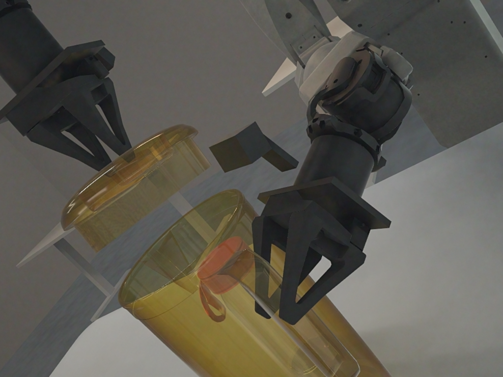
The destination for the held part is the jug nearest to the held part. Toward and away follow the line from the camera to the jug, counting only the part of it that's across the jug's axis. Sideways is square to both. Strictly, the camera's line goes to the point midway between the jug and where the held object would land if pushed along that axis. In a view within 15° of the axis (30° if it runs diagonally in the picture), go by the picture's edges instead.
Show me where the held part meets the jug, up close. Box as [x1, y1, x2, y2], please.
[40, 127, 290, 377]
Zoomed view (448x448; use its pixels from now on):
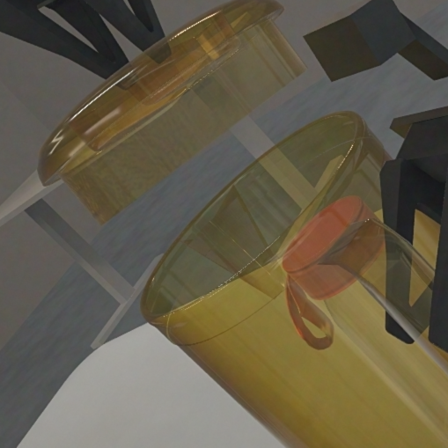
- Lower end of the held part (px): [207, 145]
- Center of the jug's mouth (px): [248, 207]
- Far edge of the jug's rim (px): [228, 184]
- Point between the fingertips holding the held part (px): [149, 73]
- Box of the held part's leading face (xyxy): [100, 68, 308, 226]
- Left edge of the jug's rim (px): [143, 305]
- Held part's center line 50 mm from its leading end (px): [147, 68]
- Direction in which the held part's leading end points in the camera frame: [0.60, 0.79, 0.09]
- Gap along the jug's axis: 37 mm
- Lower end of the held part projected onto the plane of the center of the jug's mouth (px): [254, 195]
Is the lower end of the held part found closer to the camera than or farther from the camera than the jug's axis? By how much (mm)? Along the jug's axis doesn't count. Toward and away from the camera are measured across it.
Farther, 11 mm
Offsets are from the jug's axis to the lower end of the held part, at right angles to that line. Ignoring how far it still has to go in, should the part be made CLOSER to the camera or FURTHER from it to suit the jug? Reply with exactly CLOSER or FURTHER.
CLOSER
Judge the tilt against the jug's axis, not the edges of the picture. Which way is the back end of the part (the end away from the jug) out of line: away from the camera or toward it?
Away from the camera
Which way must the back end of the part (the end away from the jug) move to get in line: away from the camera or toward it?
Toward it
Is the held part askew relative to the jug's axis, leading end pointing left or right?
Left
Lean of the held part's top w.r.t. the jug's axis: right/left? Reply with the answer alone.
Right
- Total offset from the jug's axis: 12 mm
